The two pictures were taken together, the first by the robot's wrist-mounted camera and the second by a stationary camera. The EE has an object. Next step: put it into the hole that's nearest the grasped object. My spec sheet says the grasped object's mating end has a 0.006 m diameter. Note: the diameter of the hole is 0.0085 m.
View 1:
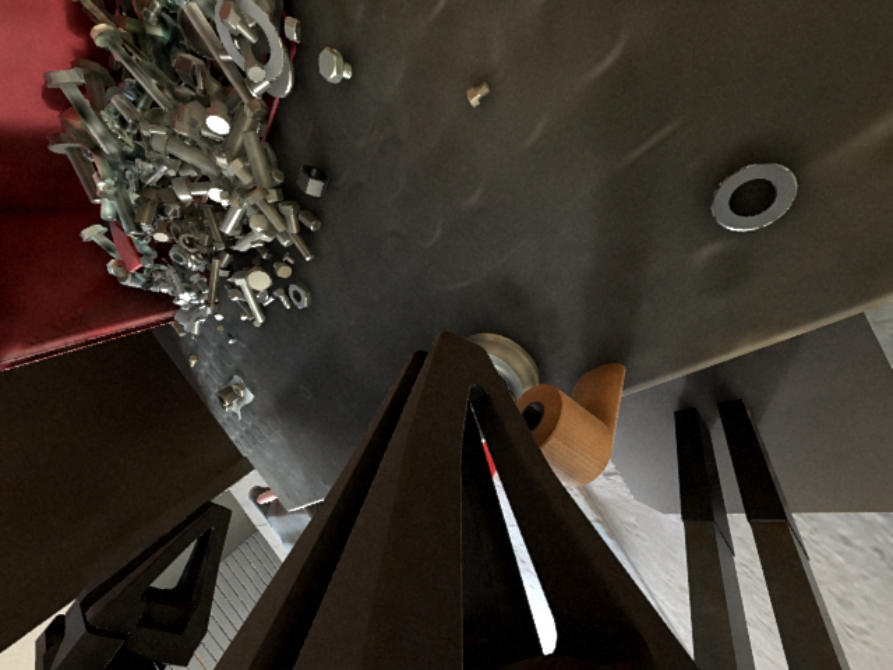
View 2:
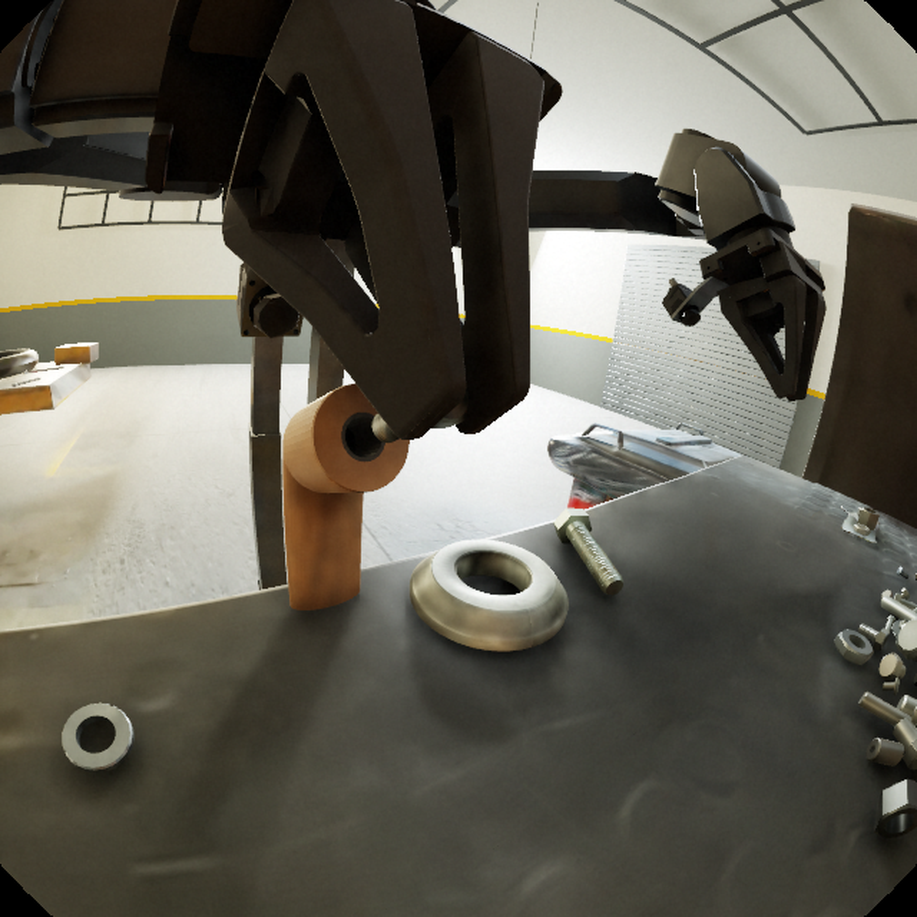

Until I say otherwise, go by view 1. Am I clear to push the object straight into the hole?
No. Tilt the object's back end 2.7° up in the image and 6.6° farther from the camera, pivoting on its leading end. Then push it straight in.
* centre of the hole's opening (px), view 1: (531, 416)
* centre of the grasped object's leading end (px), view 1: (509, 402)
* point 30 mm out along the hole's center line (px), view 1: (453, 362)
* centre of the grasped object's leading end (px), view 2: (384, 428)
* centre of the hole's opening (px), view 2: (364, 436)
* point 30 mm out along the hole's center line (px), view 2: (456, 413)
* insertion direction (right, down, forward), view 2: [-0.63, 0.08, 0.77]
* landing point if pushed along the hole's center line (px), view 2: (362, 434)
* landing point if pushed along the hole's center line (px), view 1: (531, 417)
